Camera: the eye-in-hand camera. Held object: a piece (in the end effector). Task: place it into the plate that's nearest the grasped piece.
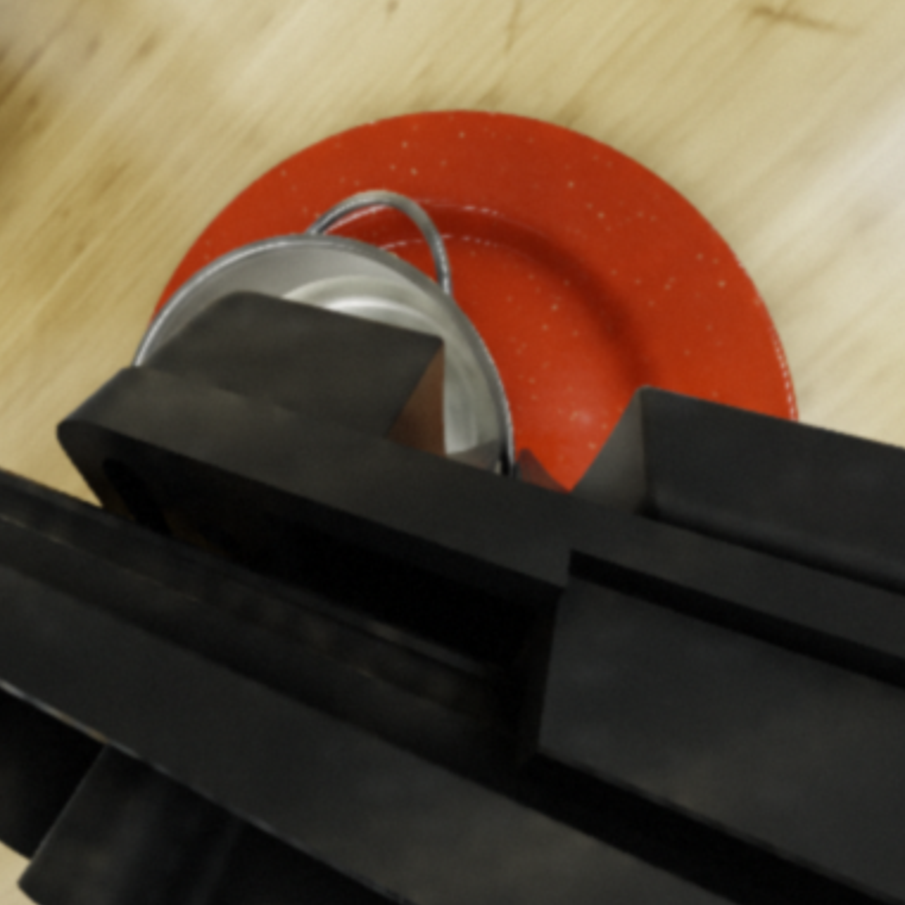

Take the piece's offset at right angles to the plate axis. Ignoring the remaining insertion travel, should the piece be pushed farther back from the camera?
No.
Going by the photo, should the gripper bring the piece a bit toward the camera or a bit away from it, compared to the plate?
A bit toward the camera, 17.2 mm.
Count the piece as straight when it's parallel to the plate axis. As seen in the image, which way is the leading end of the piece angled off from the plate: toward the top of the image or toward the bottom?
top
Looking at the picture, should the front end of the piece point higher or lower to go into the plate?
lower
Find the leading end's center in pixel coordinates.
(360, 432)
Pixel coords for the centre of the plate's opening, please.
(407, 431)
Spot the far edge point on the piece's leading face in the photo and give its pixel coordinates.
(245, 430)
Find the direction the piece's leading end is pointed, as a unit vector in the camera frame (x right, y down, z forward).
[0.29, 0.01, 0.96]
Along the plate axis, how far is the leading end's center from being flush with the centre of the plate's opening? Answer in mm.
Hard to tell from nearly end-on: roughly 0 to 15 mm. A side view would settle it.
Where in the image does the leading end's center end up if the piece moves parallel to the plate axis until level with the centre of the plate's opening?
(364, 432)
